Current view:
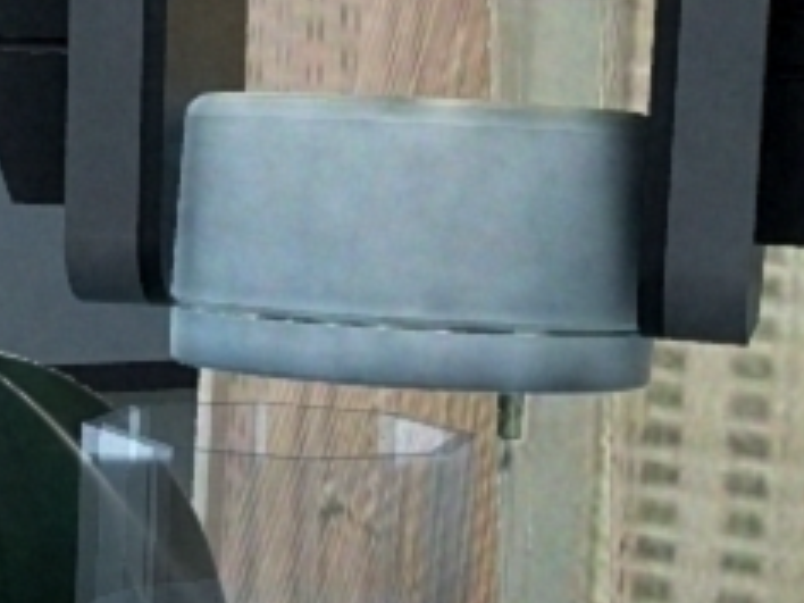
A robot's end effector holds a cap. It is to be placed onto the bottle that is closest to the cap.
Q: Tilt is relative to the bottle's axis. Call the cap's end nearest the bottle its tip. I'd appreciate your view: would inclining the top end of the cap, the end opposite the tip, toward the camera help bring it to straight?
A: Yes

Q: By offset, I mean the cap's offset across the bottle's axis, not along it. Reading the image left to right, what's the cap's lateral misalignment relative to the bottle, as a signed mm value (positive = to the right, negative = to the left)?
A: +8 mm
